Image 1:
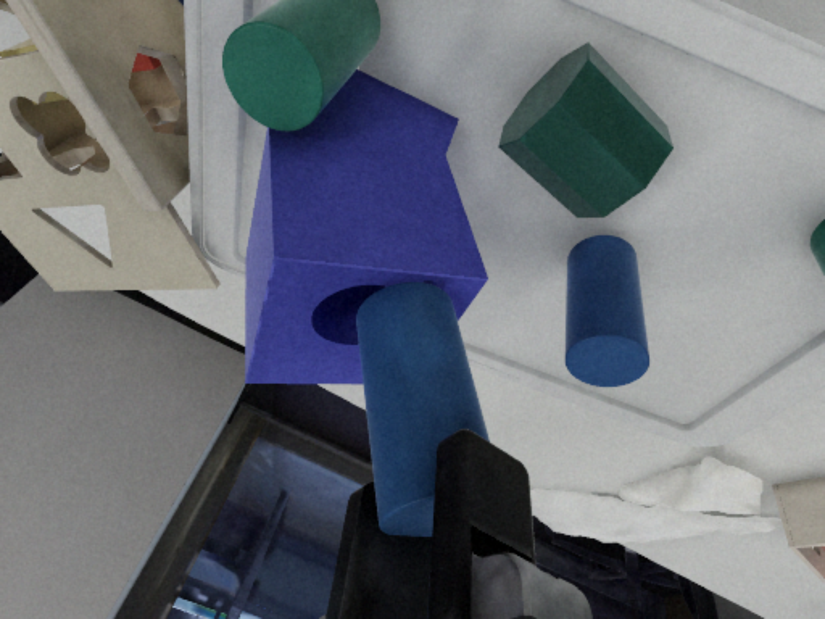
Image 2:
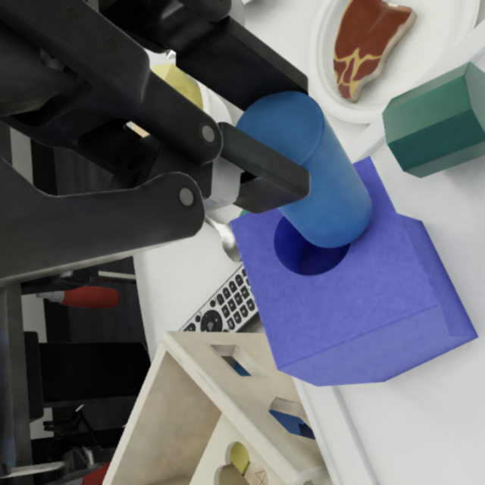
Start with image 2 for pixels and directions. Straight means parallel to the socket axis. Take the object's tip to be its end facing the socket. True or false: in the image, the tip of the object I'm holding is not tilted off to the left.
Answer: True

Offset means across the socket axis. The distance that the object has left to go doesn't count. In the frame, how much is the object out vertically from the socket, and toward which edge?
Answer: 8.3 mm, toward the top edge

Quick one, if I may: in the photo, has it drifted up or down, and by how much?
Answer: Up, 8.3 mm

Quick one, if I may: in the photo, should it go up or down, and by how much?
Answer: Down, 8.3 mm

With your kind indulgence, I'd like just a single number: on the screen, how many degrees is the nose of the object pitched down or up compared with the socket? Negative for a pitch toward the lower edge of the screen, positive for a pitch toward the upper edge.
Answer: -2°

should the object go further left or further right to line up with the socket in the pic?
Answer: further left

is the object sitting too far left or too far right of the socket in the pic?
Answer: too far right
